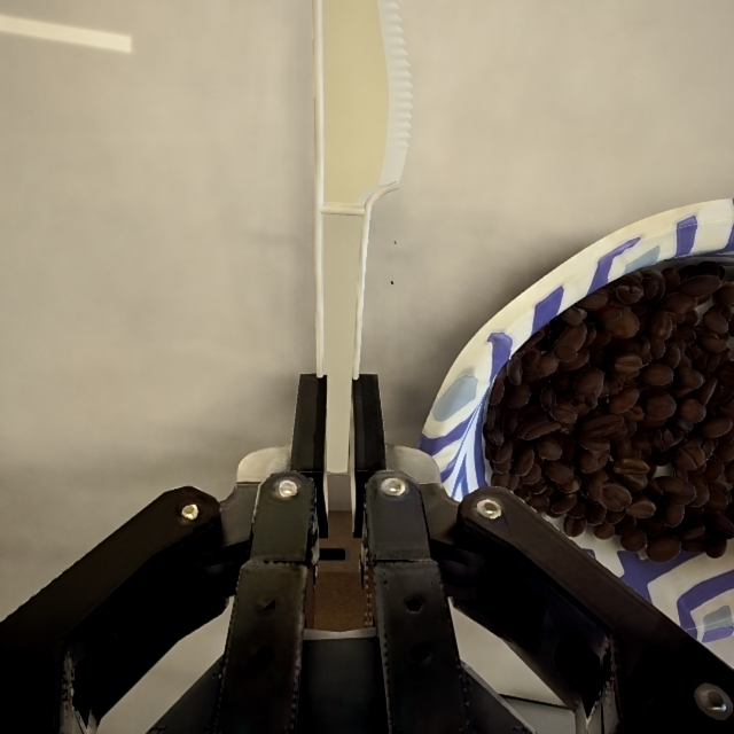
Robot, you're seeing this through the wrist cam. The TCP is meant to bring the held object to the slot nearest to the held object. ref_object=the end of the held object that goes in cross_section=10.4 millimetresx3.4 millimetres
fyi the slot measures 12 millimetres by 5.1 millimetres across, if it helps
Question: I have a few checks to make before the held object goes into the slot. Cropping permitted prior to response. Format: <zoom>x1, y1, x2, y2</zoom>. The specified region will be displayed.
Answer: <zoom>210, 350, 500, 640</zoom>
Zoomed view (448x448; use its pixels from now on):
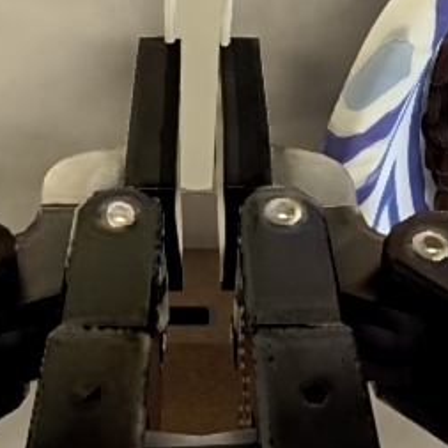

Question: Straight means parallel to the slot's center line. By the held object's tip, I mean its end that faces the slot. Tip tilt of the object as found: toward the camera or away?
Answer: As found, the tip is tilted 8° away from the camera.

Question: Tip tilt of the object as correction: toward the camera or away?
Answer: As correction, the tip should be tilted 8° toward the camera.
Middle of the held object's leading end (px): x=194, y=192
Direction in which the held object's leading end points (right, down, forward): [-0.04, 0.79, 0.61]
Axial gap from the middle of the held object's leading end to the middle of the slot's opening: 3.5 cm

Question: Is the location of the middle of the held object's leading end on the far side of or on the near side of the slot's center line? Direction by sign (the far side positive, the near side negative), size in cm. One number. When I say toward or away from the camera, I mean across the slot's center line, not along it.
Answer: -0.4

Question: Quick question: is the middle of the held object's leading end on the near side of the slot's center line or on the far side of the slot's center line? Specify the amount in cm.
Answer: Near side, 0.4 cm
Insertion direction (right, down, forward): [-0.06, 0.87, 0.50]

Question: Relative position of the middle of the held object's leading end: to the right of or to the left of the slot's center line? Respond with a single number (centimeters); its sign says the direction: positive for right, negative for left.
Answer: 0.2

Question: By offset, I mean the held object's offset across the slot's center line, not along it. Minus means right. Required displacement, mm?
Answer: 2 mm
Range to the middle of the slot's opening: 22.4 cm
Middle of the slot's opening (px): x=180, y=315

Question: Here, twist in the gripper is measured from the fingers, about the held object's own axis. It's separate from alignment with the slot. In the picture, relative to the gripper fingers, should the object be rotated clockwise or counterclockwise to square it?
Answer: It should be rotated counterclockwise.

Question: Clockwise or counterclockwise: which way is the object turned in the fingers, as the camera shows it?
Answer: clockwise
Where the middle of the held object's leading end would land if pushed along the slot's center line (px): x=187, y=329

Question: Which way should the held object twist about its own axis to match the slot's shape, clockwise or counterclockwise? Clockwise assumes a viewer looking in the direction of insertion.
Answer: Counterclockwise

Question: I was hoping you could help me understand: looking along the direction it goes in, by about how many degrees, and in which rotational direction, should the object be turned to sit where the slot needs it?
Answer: 6° counterclockwise

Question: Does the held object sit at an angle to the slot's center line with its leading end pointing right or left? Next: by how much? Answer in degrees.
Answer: Right, 1°

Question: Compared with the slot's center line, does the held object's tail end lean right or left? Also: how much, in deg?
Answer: Left, 1°
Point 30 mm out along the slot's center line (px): x=185, y=200
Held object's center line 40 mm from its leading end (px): x=198, y=20
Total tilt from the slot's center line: 8°
